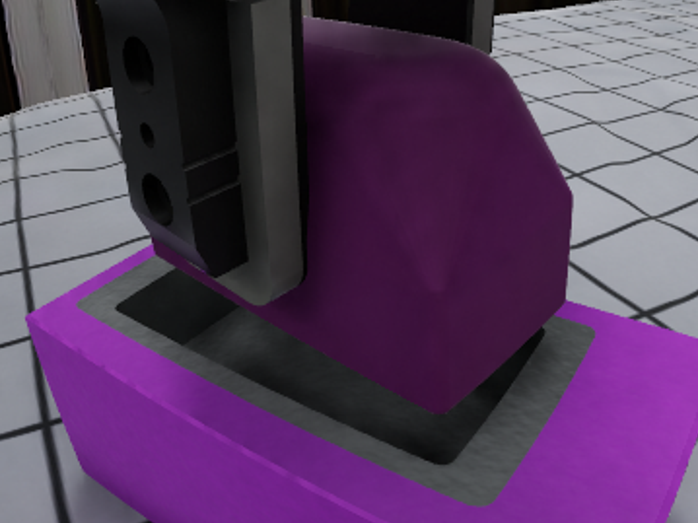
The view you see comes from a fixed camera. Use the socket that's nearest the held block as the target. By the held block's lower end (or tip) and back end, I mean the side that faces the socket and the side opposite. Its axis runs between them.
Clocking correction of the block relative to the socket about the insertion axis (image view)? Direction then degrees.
CCW 8.2 deg
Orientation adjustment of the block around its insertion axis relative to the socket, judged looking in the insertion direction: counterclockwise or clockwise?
counterclockwise
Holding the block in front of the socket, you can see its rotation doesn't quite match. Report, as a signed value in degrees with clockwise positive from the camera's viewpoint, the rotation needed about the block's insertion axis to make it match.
-8.2 degrees
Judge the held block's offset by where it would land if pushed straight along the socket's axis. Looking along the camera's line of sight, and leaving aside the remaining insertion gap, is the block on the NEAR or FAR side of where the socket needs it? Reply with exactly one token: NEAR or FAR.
FAR
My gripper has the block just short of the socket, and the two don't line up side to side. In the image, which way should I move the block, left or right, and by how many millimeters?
Left, 4.3 mm
